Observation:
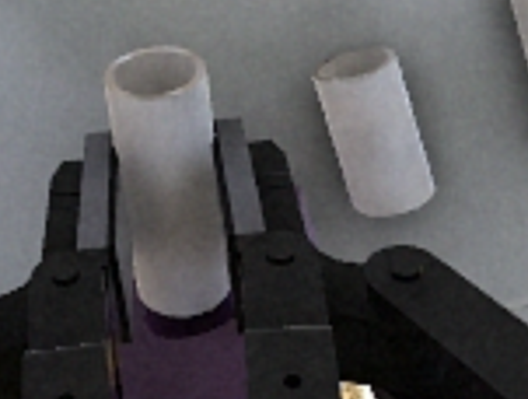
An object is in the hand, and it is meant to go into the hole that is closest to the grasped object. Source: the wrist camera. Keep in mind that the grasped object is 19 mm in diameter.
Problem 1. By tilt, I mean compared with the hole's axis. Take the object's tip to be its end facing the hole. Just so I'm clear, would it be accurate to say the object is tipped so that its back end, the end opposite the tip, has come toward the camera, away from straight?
Yes

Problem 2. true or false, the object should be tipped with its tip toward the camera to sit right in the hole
true

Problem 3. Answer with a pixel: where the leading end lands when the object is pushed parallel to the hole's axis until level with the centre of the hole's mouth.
(193, 310)

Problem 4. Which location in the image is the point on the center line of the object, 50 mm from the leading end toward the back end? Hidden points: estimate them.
(154, 72)

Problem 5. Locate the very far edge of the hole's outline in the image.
(186, 280)

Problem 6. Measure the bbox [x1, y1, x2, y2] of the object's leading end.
[137, 252, 230, 316]

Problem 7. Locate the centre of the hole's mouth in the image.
(195, 305)

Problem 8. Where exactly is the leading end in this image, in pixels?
(183, 283)

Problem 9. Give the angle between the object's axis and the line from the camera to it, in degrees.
49 degrees

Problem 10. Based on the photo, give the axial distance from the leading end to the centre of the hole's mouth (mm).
6.5 mm

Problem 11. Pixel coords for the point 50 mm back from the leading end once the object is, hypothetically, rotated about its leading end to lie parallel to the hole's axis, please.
(106, 59)

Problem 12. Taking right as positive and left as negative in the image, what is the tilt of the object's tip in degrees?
-9°

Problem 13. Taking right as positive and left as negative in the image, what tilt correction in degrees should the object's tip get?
9°

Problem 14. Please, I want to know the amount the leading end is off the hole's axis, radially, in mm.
1.7 mm
